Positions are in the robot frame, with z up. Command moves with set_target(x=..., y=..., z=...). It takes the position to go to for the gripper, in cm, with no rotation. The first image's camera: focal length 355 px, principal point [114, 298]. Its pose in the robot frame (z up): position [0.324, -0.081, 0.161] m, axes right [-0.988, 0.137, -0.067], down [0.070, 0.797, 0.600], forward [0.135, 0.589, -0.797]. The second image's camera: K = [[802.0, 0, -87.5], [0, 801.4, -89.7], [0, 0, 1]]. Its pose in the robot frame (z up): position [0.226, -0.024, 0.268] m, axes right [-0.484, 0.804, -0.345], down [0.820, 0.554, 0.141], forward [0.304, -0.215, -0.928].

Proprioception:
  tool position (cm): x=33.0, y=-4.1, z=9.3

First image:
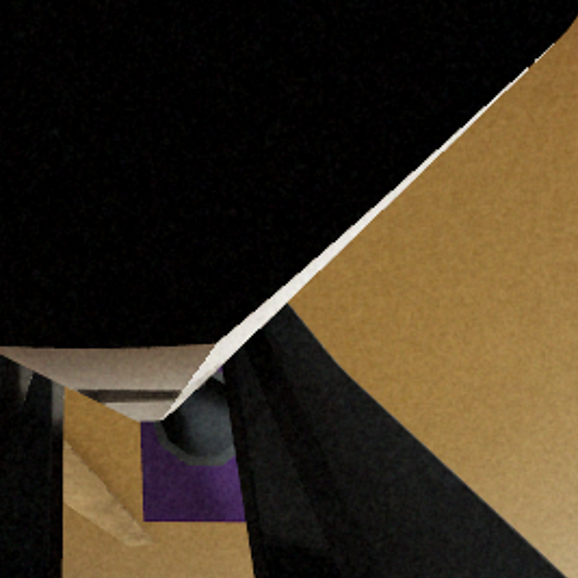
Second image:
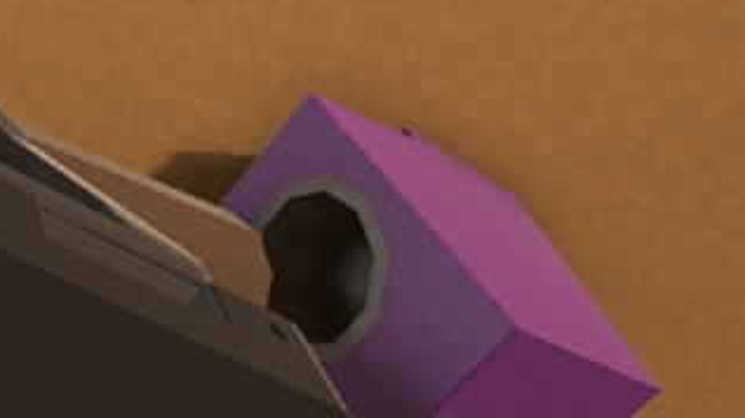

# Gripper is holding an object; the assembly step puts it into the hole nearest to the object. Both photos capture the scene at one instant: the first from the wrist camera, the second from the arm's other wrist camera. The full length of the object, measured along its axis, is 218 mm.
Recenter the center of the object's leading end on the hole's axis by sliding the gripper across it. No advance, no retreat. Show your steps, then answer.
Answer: Now at x=33.0, y=-4.1, z=9.3
Move by x=-2.3, y=0.6, z=1.3
x: 33.0 - 2.3 = 30.7
y: -4.1 + 0.6 = -3.5
z: 9.3 + 1.3 = 10.6
Answer: set_target(x=30.7, y=-3.5, z=10.6)
